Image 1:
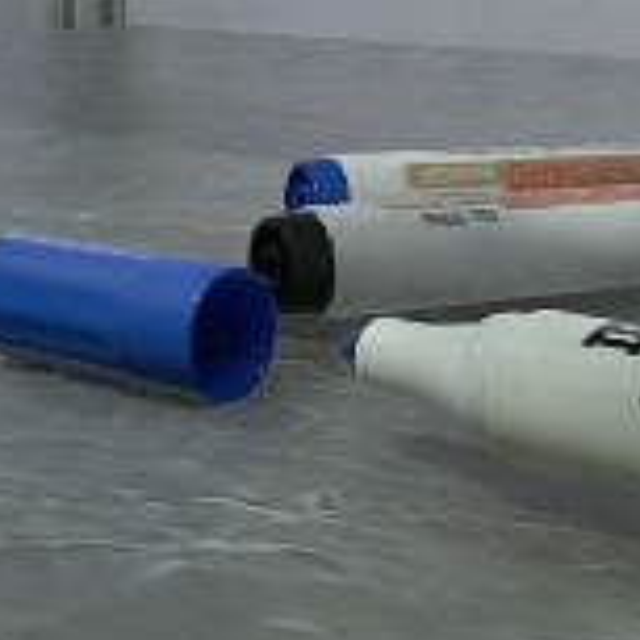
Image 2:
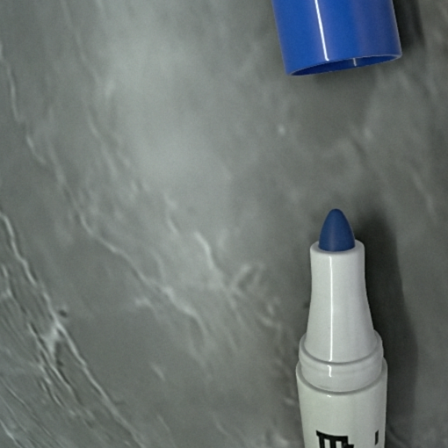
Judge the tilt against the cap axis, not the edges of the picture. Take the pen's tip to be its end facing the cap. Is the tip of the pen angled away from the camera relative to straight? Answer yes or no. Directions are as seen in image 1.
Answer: yes
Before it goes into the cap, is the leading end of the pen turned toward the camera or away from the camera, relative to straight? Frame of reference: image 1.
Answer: away
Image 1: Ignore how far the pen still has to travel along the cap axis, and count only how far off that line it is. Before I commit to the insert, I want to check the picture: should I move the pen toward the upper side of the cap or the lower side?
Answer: Move it toward the lower side in the picture.
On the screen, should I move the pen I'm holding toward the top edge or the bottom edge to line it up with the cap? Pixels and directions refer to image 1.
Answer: bottom
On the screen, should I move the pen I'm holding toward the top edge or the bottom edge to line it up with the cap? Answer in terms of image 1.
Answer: bottom
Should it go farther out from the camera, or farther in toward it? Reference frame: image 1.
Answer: Farther out from the camera, 4.5 mm.
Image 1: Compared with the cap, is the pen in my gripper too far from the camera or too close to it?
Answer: It's too close to the camera.
